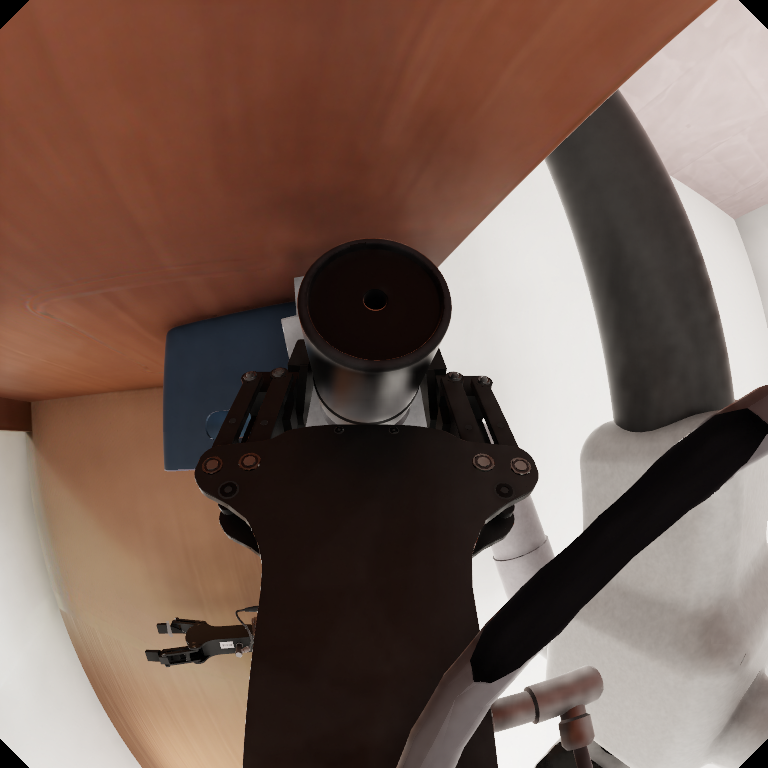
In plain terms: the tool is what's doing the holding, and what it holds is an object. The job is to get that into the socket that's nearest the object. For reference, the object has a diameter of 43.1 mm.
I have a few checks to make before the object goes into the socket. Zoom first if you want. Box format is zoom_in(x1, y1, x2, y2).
zoom_in(220, 230, 580, 590)
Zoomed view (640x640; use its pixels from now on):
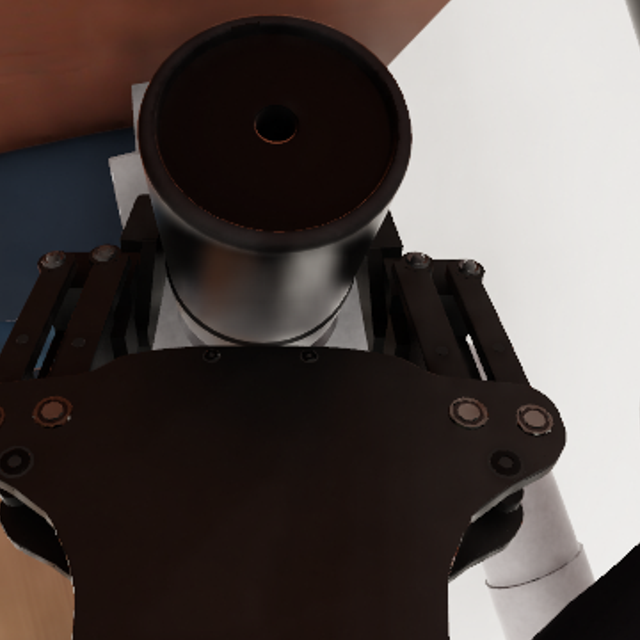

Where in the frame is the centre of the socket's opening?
[258, 296]

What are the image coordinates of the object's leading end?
[258, 276]

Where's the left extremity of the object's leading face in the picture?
[172, 275]

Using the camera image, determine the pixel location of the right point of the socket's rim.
[341, 296]

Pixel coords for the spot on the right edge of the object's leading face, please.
[344, 277]

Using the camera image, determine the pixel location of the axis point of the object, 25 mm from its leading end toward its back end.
[262, 241]

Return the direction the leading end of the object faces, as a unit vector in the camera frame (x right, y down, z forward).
[-0.08, 0.30, 0.95]

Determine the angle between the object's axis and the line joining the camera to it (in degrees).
18

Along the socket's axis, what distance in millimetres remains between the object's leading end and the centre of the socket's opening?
Hard to tell from nearly end-on: probably 3 to 21 mm. A look from the side would settle it.

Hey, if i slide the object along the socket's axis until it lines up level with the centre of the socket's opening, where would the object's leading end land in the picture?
[259, 271]

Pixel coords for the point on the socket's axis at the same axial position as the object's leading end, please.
[257, 303]

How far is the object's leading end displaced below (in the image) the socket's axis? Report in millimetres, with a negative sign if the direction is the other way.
-7

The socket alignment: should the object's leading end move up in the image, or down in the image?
Down

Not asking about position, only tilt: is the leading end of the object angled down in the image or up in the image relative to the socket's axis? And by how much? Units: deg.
25° down

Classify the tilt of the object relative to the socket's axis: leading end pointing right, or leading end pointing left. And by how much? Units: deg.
3° left

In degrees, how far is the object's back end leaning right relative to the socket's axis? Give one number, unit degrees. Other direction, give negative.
+3
